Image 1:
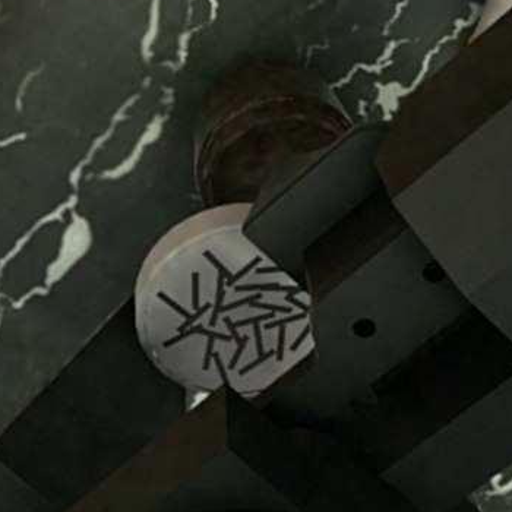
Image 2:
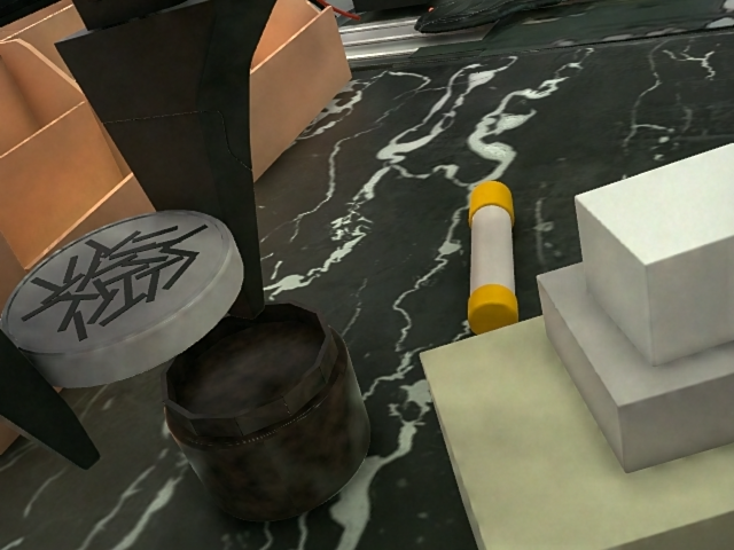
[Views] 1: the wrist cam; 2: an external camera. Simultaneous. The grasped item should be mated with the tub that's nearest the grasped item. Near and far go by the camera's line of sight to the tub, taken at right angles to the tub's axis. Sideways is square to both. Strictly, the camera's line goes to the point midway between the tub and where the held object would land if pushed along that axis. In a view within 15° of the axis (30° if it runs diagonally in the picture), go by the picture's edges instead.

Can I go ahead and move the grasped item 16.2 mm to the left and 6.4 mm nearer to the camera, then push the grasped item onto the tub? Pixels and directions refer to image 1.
Not yet. That move goes the wrong way. Tilt the grasped item's back end 3° nearer to the camera, pivoting on its leading end. Move the grasped item 16.2 mm to the right and 6.4 mm nearer to the camera. Then guide it straight on.
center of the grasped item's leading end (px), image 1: [240, 289]
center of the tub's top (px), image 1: [285, 187]
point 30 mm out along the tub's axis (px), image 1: [307, 262]
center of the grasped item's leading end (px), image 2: [132, 305]
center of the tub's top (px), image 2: [244, 354]
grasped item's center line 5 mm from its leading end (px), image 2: [122, 286]
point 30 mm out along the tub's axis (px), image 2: [196, 248]
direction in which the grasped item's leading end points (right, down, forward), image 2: [0.23, 0.79, 0.56]
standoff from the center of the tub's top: 26.5 mm
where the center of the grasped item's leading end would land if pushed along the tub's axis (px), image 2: [182, 399]
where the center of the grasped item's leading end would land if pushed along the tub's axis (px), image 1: [229, 220]
